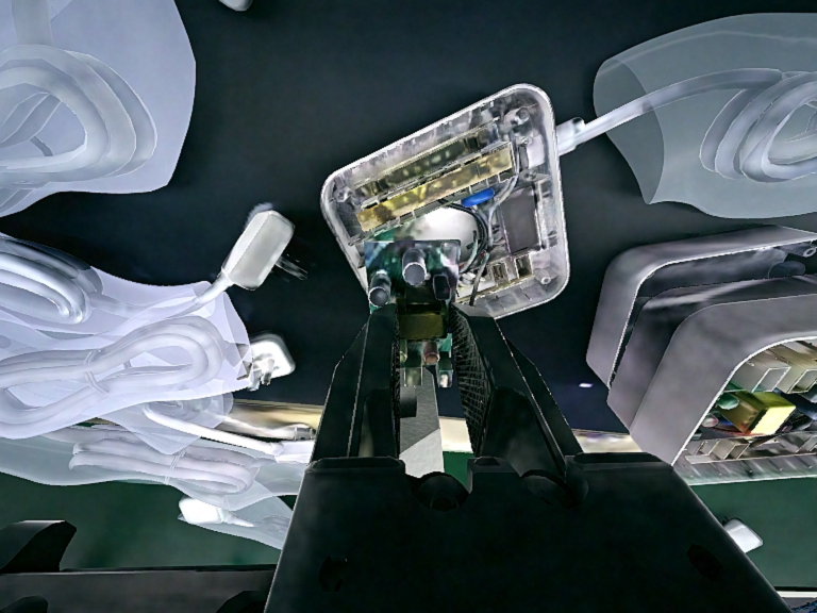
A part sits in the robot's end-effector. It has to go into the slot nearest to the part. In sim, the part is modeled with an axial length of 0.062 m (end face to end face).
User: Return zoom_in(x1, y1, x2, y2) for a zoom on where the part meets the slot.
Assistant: zoom_in(290, 140, 600, 450)
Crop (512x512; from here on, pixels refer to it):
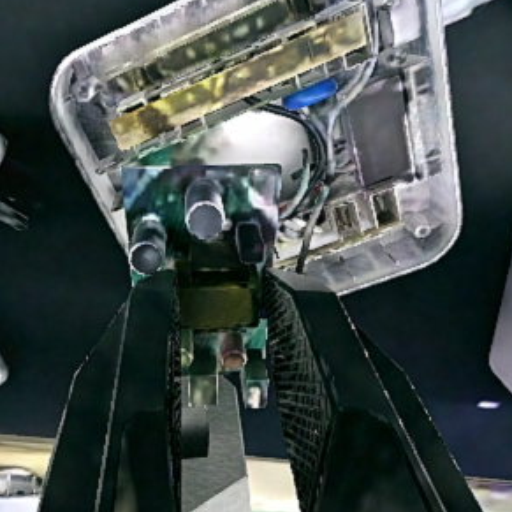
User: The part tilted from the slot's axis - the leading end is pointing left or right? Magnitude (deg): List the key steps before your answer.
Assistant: Leading end at (203, 390)
50 mm back along its center line: (203, 228)
If it were straight, that would be at (179, 228)
The difference has a component of 23.0 px right
At about 4.53 px/mm, that's 23.0 / 4.53 = 5.1 mm
Its tail end leans asin(5.1 / 50) = 6° that way, so its leading end points left
Answer: left, 6 deg
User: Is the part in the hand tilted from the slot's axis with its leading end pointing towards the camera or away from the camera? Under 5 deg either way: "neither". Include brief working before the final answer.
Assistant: Leading end at (203, 390)
50 mm back along its center line: (203, 228)
If it were straight, that would be at (179, 228)
The difference has a component of 3.4 px towards the camera
At about 1.99 px/mm, that's 3.4 / 1.99 = 1.7 mm
Its tail end leans asin(1.7 / 50) = 2° that way, so its leading end points away from the camera
Answer: neither
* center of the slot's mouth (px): (146, 435)
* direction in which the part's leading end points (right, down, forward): [0.01, 0.85, 0.53]
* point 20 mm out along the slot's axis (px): (133, 387)
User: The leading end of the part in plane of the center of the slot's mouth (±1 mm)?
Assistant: no
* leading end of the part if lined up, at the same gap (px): (136, 397)
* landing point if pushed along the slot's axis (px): (208, 429)
